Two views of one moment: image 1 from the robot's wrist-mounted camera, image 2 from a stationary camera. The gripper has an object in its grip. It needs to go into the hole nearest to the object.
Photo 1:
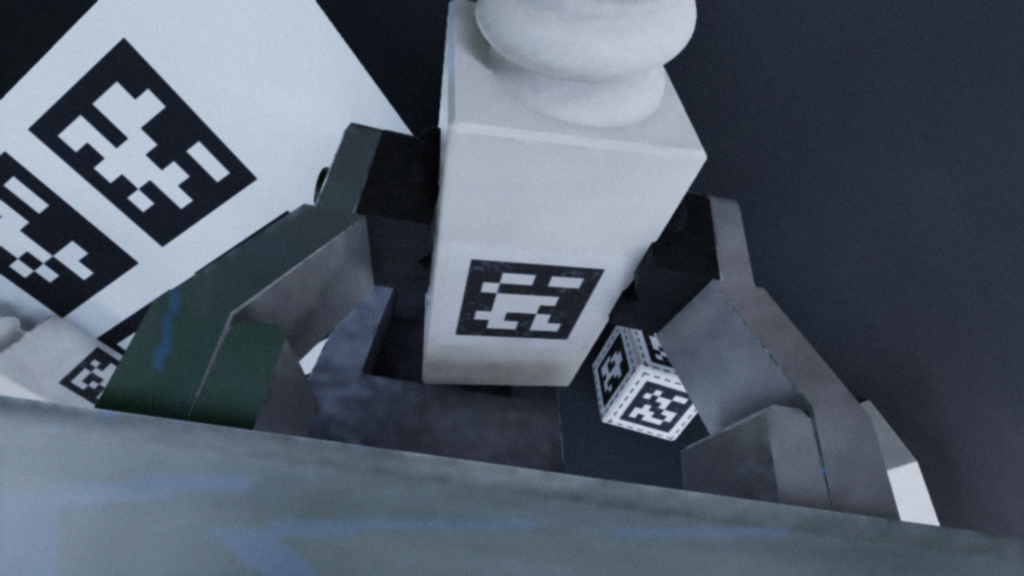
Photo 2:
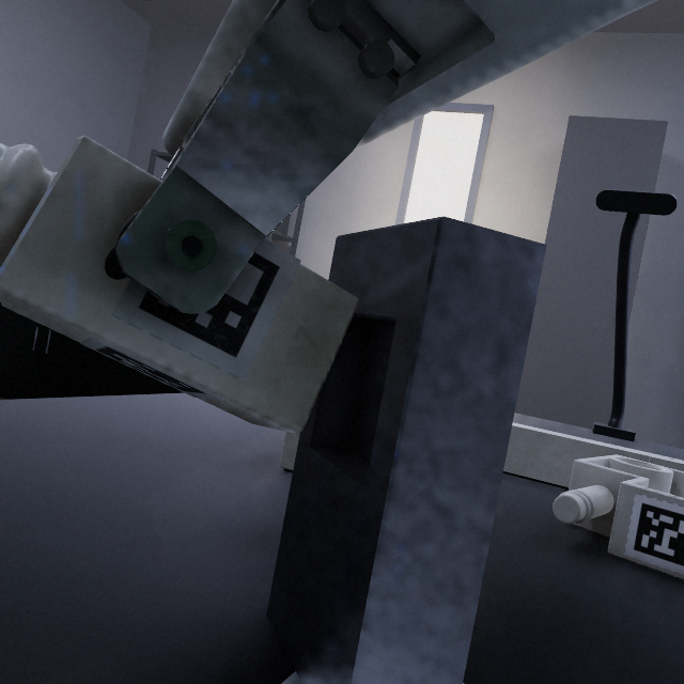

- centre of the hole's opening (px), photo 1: (450, 335)
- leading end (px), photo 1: (493, 323)
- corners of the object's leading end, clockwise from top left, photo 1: (426, 266), (551, 274), (569, 388), (421, 385)
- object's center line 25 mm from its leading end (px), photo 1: (515, 247)
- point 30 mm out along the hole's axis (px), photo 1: (471, 219)
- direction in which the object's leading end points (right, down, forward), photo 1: [-0.19, 0.60, 0.78]
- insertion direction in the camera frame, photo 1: [-0.20, 0.81, 0.55]
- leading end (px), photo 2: (304, 366)
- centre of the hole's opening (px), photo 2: (348, 389)
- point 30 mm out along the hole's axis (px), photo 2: (206, 368)
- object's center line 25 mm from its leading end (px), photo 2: (202, 312)
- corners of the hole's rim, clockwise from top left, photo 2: (334, 310), (397, 317), (364, 488), (309, 447)
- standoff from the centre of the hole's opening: 7.5 mm
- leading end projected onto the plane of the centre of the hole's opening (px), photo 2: (335, 371)
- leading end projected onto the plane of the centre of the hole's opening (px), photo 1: (487, 349)
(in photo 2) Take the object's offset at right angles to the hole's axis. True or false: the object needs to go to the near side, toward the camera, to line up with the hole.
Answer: True
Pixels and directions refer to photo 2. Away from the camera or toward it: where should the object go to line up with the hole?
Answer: Toward it
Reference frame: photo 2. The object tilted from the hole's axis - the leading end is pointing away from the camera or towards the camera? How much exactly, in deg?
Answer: 2° away
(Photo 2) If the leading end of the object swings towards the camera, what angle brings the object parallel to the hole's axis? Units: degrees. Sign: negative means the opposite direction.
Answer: +2
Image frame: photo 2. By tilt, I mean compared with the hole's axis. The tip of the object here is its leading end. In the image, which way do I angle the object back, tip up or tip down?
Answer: Tip up
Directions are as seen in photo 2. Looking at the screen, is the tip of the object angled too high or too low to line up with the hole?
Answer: Too low
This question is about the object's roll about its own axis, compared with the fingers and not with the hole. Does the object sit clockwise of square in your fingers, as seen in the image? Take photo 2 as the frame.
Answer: No
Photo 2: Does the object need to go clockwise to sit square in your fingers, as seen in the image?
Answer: Yes
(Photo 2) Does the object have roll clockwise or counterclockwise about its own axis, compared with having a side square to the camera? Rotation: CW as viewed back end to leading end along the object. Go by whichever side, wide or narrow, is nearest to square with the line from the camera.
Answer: counterclockwise
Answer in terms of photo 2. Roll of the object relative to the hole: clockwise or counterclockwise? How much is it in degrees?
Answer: 9° counterclockwise
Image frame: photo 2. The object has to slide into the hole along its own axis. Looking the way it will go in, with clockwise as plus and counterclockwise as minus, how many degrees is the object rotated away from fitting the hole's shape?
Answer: -9°
